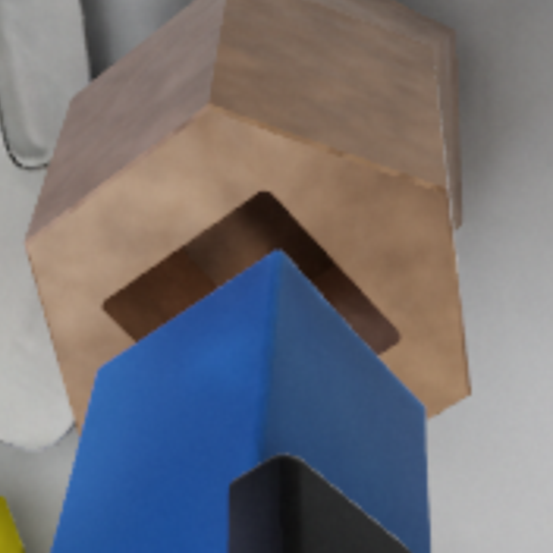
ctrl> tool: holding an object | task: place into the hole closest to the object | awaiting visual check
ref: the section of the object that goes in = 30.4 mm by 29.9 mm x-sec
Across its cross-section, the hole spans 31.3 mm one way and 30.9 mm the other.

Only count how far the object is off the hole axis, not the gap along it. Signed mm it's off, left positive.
-2.1 mm

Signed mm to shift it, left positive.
2.1 mm

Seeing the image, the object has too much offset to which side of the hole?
The right

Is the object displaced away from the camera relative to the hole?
No

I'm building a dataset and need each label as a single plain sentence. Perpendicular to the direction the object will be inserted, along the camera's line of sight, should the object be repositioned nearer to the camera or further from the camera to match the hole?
It should be repositioned further from the camera.

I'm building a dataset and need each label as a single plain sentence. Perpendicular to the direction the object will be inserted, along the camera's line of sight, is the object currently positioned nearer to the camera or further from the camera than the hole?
It is positioned nearer to the camera.
